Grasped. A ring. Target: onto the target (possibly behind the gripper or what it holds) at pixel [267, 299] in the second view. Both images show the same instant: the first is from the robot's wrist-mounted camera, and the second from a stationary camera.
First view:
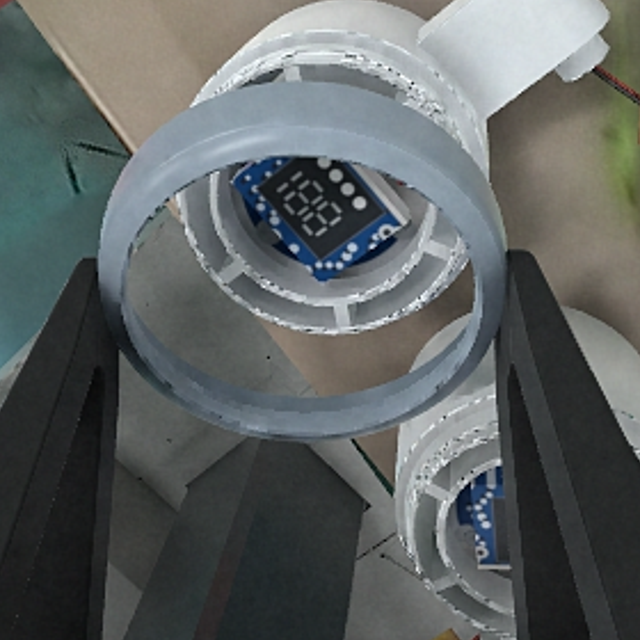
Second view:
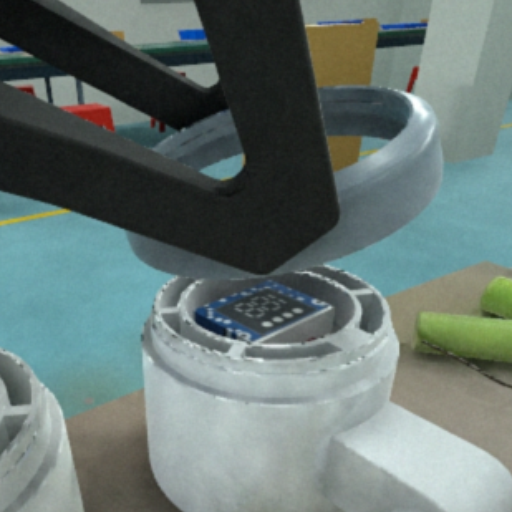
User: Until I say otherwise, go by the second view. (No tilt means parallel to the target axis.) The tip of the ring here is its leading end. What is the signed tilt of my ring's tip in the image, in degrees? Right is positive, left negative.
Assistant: 12°

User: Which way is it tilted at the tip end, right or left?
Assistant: right

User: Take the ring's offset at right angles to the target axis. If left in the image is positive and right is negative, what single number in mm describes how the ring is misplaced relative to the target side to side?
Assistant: +0.6 mm

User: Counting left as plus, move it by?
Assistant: -0.6 mm

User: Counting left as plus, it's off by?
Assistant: 0.6 mm

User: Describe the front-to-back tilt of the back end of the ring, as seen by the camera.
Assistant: Leaning toward the camera
